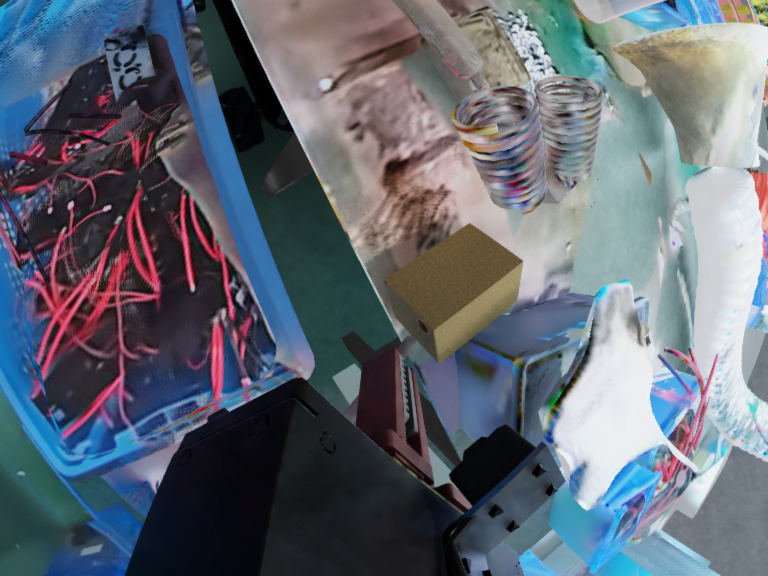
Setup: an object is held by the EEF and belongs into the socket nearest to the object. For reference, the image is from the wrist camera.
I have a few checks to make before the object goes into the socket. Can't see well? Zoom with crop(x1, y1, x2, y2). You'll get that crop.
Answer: crop(370, 290, 470, 390)
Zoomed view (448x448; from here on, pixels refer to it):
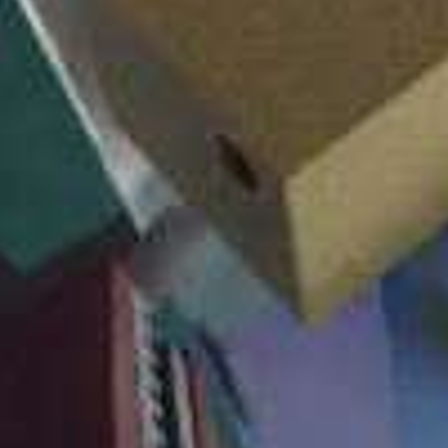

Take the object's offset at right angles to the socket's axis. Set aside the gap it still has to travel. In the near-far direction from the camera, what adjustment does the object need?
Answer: Move it nearer the camera.

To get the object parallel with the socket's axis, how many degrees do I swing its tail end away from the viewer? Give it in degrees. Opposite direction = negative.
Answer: 7

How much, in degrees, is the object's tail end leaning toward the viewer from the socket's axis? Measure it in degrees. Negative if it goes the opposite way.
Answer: 7

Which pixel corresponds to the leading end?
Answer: x=193, y=215

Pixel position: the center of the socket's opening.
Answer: x=236, y=162

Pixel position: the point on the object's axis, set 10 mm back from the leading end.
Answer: x=141, y=281

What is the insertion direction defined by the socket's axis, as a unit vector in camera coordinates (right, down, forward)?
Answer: [0.81, -0.54, 0.23]

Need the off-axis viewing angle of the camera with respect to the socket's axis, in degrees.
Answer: 75

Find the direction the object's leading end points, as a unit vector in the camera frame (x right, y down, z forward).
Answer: [0.61, -0.69, 0.38]

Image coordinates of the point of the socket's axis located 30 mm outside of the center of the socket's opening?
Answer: x=16, y=319

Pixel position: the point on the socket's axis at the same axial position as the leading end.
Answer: x=194, y=192

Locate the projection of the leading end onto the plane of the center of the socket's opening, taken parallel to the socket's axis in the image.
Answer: x=233, y=186
